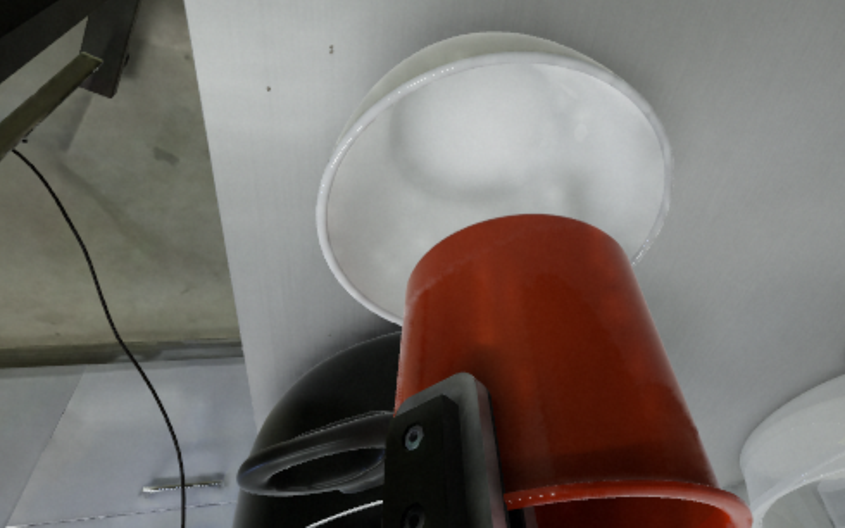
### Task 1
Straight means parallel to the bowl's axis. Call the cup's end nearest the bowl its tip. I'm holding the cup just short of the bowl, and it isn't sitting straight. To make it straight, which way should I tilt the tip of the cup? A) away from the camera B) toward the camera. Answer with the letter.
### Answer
A
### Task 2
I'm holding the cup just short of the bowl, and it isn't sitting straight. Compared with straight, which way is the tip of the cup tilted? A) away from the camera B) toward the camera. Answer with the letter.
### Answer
B
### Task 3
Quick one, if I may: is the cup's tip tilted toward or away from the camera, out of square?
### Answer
Toward
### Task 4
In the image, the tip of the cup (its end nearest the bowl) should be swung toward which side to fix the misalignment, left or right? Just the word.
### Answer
left
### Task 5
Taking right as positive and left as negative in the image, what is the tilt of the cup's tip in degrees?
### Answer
6°
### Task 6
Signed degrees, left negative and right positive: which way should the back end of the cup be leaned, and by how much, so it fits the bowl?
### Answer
+6°
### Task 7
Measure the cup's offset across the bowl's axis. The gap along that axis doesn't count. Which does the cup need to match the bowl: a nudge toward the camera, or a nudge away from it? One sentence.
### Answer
It needs a nudge toward the camera.
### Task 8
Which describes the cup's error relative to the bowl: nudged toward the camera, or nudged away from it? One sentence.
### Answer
It's nudged away from the camera.
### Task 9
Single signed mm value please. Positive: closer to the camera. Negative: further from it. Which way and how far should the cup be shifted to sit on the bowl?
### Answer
13.3
